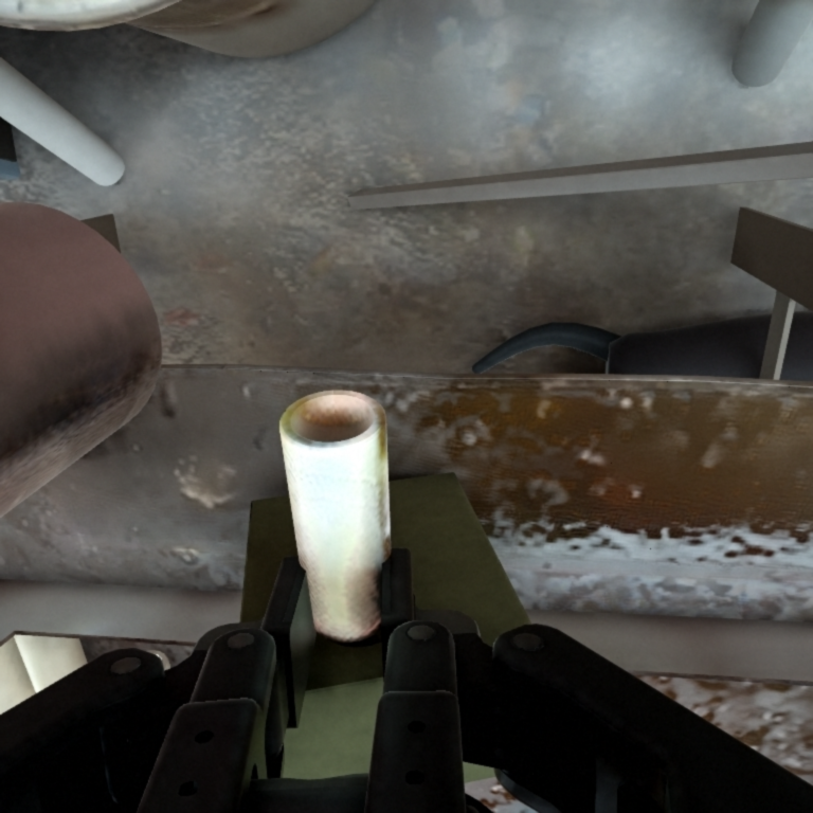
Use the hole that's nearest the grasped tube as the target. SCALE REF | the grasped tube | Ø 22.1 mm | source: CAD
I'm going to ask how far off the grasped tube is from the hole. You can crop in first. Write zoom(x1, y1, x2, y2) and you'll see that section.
zoom(140, 310, 580, 750)
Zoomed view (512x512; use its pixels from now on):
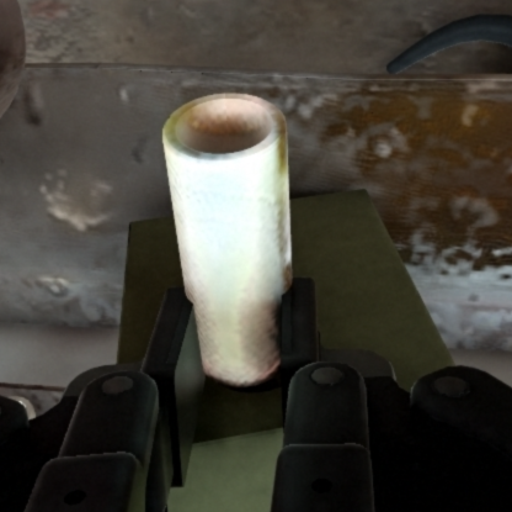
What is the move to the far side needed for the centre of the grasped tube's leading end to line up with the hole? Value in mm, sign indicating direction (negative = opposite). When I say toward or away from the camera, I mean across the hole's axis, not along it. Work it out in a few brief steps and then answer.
Leading end at [244, 345], hole at [258, 354]
Gap along the axis ≈ 3.0 mm
Pushed straight in, it lands at [245, 356]
Its miss has a component of 0.5 px to the near side
Scale that way ≈ 3.0 px/mm
Offset = 0.5 / 3.0 = 0.2 mm
So: 0.2
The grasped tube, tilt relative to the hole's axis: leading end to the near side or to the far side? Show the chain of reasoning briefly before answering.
If it were straight, the grasped tube would be seen about 51° from end-on
It's seen about 40° from end-on
Its rear end leans 51 - 40 = 11° to the near side, so its leading end points to the far side
So: Far side
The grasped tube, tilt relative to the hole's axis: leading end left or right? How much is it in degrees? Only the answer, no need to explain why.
Left, 1°
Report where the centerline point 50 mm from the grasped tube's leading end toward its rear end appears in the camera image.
[228, 167]
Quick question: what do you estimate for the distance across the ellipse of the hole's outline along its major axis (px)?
107 px
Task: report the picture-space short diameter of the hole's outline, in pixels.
71 px
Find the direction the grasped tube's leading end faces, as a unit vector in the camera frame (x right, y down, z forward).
[0.01, 0.83, 0.55]
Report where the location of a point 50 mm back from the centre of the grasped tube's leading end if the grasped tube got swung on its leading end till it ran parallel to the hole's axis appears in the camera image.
[219, 141]
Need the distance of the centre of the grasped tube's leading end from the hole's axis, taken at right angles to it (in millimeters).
2.9 mm
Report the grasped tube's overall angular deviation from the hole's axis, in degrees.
11°
